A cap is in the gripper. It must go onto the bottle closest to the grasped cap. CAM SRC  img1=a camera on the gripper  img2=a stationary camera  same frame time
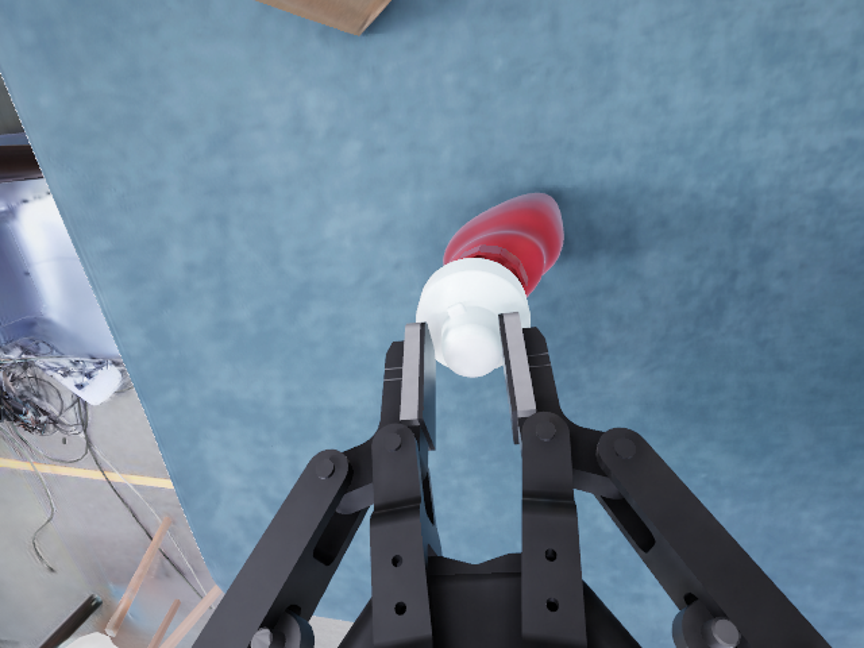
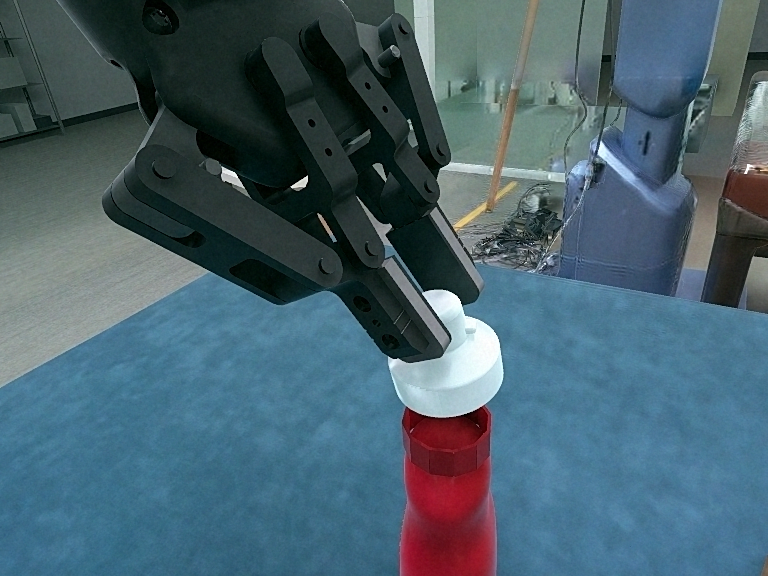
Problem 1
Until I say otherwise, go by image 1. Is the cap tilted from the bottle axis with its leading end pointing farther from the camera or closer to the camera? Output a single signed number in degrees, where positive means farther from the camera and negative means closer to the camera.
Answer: -1

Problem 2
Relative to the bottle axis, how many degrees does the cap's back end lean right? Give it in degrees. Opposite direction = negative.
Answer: 9

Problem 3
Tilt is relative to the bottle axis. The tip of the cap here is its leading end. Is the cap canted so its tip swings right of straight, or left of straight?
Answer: Left

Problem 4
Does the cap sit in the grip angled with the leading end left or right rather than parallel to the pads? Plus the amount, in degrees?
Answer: 1° right

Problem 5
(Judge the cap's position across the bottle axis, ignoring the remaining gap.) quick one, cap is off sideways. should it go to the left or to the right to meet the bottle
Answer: to the right
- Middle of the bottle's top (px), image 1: (484, 292)
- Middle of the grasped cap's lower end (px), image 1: (472, 308)
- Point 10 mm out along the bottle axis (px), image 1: (481, 300)
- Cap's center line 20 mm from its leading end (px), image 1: (472, 332)
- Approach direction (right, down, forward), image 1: [0.23, -0.39, 0.89]
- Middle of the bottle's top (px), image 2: (446, 418)
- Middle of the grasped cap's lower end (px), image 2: (448, 376)
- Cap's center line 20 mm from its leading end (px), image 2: (439, 337)
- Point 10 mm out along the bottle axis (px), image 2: (445, 398)
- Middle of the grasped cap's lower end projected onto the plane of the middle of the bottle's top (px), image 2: (449, 415)
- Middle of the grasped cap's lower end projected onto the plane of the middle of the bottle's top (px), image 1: (479, 291)

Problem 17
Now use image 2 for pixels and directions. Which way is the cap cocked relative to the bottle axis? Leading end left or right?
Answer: Right

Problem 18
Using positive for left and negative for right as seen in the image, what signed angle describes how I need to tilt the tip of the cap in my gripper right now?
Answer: 8°

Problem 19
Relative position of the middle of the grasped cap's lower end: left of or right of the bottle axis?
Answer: Right
